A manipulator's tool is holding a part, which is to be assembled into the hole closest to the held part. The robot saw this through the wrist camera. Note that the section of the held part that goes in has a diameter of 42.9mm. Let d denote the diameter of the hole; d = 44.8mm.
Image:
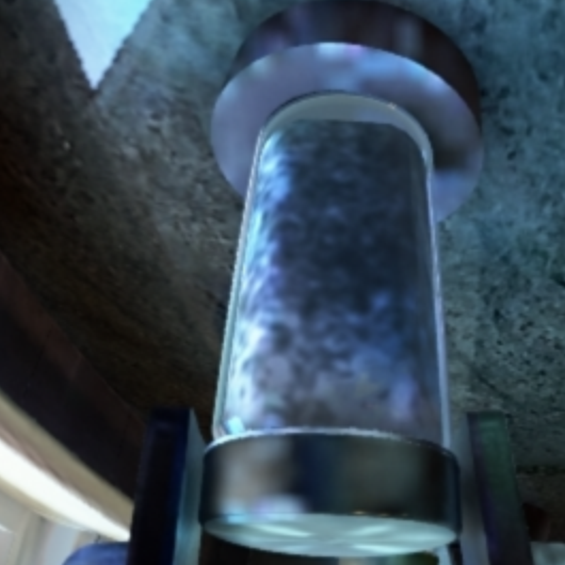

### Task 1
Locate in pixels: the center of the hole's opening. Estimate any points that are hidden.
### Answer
[344, 157]
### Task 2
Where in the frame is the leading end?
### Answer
[343, 150]
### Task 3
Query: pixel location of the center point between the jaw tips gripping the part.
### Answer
[327, 422]
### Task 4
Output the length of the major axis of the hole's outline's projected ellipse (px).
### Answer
174 px
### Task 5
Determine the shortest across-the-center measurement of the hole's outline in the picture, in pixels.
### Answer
122 px
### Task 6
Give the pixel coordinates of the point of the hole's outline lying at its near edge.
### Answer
[355, 91]
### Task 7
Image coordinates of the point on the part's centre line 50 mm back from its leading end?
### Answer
[335, 333]
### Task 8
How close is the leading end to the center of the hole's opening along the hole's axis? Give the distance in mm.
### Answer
4.1 mm
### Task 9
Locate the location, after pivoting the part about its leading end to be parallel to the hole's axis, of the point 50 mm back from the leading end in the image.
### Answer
[315, 327]
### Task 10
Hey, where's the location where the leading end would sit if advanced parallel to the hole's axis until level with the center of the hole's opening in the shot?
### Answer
[345, 139]
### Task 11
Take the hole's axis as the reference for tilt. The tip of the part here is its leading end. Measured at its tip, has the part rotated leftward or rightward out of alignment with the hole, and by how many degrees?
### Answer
Leftward, 5°
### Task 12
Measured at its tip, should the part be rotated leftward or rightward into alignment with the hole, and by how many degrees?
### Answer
Rightward, 5°
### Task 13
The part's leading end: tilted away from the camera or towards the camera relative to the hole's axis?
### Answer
Towards
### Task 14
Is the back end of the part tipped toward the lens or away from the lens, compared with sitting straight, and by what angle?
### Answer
Away from the lens, 2°
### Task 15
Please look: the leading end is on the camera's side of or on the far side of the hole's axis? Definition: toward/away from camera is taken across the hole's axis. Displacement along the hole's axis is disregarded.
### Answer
Camera's side
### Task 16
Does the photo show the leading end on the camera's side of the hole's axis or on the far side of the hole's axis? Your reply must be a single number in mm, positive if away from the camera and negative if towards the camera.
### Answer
-6.7
